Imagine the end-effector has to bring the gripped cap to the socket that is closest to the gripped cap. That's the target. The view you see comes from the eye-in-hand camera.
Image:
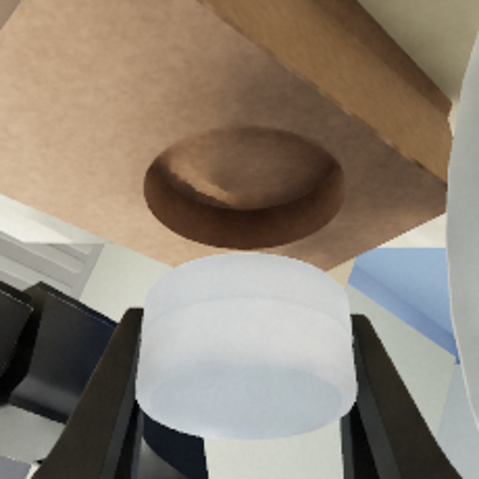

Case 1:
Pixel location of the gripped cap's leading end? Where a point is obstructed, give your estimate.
[246, 309]

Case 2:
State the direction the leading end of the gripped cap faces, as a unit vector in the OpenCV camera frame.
[0.00, -0.78, 0.62]

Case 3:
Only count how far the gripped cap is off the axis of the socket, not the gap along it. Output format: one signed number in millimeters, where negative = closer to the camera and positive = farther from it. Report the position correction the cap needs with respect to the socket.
-8.2

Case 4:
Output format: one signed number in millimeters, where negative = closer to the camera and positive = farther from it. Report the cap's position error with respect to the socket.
8.2

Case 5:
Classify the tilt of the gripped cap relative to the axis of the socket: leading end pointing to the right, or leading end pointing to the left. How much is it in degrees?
0°

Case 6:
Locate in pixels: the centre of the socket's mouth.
[245, 196]

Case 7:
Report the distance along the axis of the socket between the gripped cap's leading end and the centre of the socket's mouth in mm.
22.7 mm

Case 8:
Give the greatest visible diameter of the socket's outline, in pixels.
203 px

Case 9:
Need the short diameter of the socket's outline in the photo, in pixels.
123 px

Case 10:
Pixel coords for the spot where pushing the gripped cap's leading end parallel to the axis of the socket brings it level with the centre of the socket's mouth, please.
[245, 218]

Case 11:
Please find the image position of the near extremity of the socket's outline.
[244, 125]

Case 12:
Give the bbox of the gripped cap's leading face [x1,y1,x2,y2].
[144, 251, 348, 354]

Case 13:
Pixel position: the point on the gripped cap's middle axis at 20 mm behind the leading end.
[246, 405]

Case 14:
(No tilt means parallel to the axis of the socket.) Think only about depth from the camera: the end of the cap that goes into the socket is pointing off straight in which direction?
Away from the camera

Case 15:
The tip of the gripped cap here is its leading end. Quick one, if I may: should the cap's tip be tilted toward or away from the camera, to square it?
Toward
